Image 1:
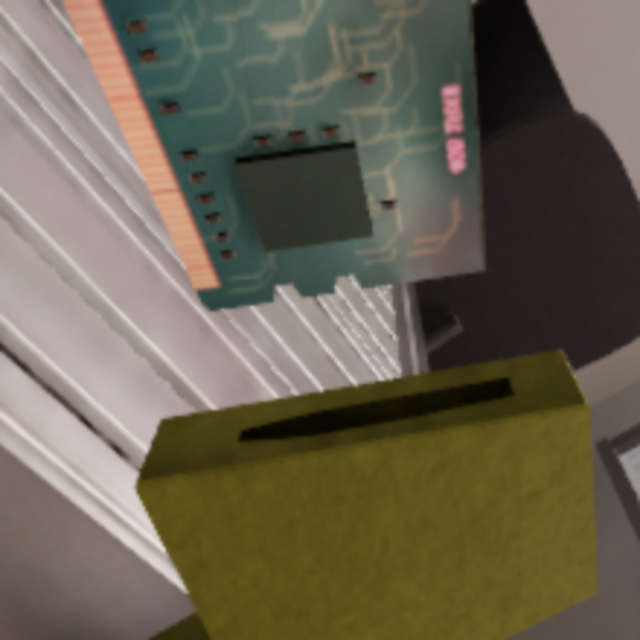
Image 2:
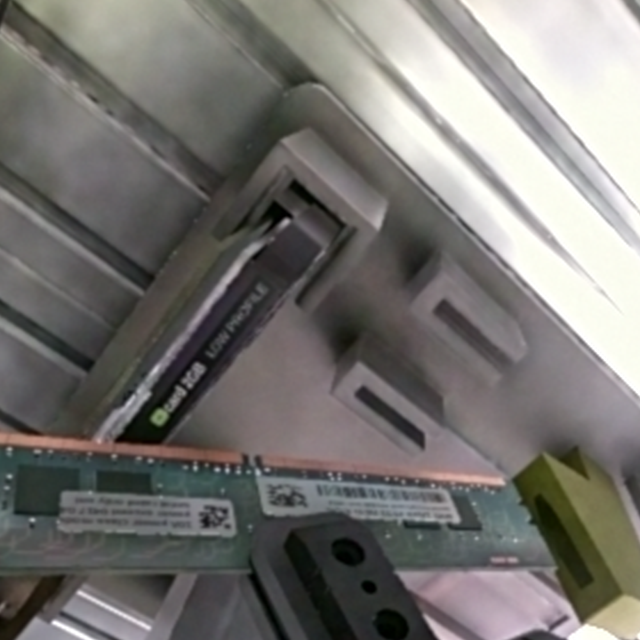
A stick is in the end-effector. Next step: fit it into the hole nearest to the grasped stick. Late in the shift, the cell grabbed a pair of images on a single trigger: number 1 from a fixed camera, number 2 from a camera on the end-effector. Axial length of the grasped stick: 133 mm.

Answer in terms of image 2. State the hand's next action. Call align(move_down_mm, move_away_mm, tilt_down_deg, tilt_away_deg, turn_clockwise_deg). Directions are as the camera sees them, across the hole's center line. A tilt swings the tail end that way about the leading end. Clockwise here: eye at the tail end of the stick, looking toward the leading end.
align(0.7, 0.3, -17, -9, 0)
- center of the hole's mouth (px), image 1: (376, 412)
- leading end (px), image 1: (346, 287)
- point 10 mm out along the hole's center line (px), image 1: (358, 334)
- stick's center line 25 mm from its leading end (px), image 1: (284, 38)
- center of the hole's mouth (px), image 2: (560, 538)
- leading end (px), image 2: (531, 522)
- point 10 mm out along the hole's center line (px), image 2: (540, 529)
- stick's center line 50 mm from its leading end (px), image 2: (360, 514)
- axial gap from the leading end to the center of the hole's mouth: 15.1 mm
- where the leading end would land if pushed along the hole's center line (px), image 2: (561, 536)
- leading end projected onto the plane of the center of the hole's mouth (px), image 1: (375, 409)
